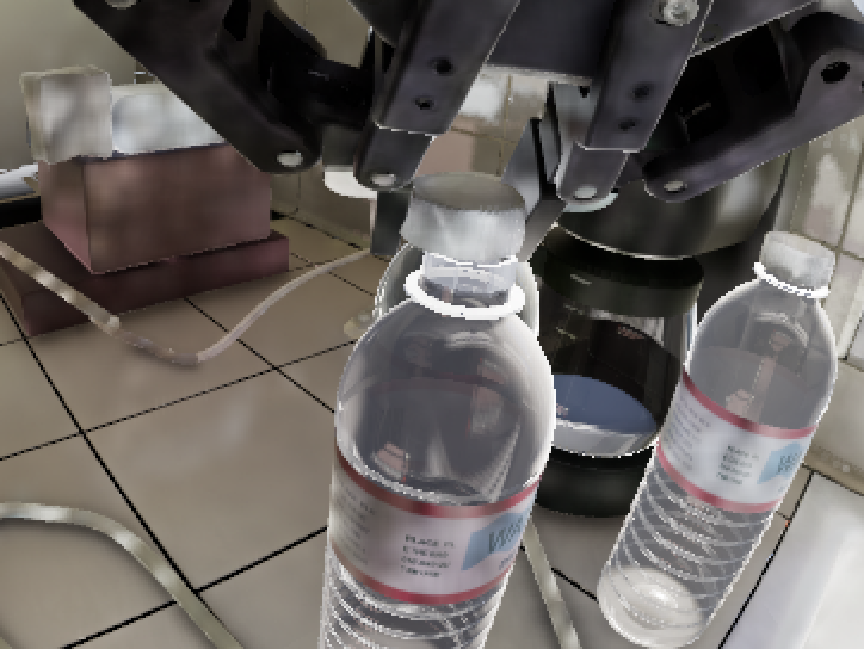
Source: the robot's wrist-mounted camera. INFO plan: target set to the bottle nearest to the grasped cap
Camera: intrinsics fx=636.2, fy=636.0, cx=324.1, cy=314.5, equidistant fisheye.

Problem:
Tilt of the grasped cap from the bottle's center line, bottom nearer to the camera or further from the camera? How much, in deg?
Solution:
Further, 4 degrees

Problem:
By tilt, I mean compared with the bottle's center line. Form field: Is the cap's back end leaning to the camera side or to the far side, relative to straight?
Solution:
The back end leans 4° to the camera side.

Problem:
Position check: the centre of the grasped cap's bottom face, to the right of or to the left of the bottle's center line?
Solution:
Left

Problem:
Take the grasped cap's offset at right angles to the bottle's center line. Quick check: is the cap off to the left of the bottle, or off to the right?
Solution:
It's off to the left.

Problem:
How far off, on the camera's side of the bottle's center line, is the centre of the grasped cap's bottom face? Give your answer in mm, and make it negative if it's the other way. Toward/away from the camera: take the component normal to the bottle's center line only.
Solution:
8.3

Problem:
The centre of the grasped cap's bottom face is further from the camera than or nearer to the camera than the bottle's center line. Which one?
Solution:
Nearer

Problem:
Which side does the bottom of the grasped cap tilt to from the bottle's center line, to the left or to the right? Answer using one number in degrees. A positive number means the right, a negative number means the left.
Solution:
0

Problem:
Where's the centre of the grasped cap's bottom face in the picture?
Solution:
[460, 234]

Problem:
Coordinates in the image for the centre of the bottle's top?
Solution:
[470, 249]

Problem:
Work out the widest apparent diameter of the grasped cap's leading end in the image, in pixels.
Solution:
124 px

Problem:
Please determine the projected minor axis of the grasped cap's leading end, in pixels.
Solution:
47 px

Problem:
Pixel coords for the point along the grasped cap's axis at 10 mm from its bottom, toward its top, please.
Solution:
[465, 195]

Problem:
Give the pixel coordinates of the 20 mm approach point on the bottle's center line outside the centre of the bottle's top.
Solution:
[480, 173]

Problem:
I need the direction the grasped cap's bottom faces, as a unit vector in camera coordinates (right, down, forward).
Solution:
[-0.03, 0.86, 0.50]

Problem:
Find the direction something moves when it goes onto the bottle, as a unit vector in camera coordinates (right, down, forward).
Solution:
[-0.05, 0.90, 0.44]

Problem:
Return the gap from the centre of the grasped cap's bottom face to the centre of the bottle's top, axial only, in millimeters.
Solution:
6.2 mm

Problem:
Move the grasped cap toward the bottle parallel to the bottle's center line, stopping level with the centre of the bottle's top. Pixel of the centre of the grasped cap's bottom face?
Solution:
[457, 258]
